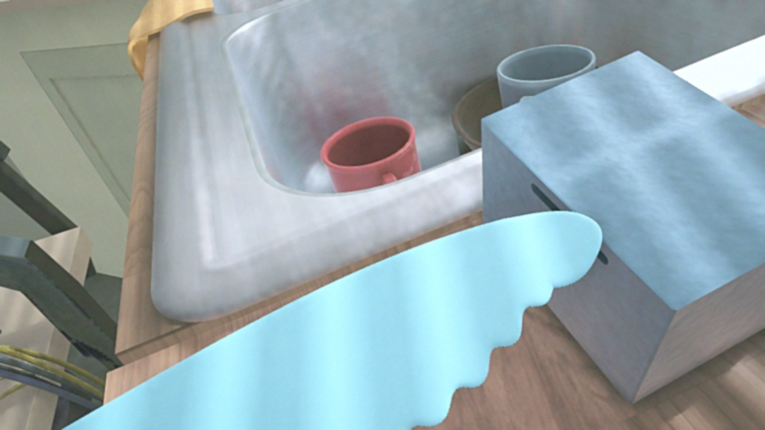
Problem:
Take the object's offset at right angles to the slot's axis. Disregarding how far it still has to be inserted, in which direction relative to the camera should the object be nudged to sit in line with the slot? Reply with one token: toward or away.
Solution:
away
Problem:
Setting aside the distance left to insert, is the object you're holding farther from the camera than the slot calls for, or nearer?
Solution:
Nearer
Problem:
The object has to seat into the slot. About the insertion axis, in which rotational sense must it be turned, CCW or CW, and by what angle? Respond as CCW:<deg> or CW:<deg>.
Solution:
CCW:6
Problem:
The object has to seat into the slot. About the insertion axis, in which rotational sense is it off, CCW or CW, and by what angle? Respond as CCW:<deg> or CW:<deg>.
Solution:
CW:6
